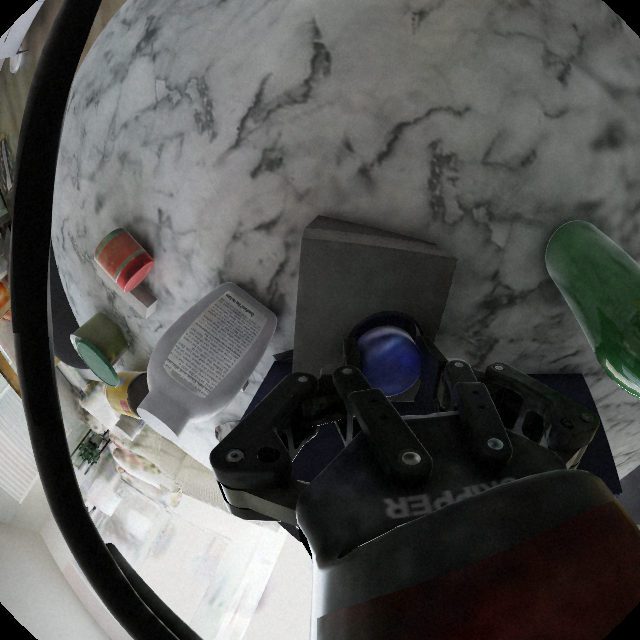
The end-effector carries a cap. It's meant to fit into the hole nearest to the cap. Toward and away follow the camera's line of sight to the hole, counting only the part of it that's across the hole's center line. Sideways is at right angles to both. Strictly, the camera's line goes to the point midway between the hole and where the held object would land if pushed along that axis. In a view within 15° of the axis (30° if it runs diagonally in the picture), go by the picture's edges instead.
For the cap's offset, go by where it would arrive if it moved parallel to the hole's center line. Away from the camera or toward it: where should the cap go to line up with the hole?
Toward it
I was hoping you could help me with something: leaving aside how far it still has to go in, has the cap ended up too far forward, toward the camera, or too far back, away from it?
back
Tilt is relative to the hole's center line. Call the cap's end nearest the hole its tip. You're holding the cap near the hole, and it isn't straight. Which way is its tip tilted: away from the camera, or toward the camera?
away
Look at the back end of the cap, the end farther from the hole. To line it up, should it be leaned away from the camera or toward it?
Away
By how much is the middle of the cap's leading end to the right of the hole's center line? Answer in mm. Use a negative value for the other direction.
-2.4
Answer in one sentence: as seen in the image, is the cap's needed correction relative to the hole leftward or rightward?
Its needed correction is rightward.
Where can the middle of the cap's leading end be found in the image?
(383, 355)
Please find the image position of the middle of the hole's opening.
(385, 347)
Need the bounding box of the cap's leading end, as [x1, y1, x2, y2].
[351, 325, 414, 382]
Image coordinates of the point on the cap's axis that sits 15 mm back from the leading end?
(388, 368)
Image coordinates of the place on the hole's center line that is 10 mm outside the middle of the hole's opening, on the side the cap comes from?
(388, 356)
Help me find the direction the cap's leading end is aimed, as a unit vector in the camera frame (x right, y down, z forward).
[0.02, -0.37, 0.93]
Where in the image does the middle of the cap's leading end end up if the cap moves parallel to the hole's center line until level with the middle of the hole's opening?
(382, 352)
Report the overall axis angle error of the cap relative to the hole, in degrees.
5 degrees
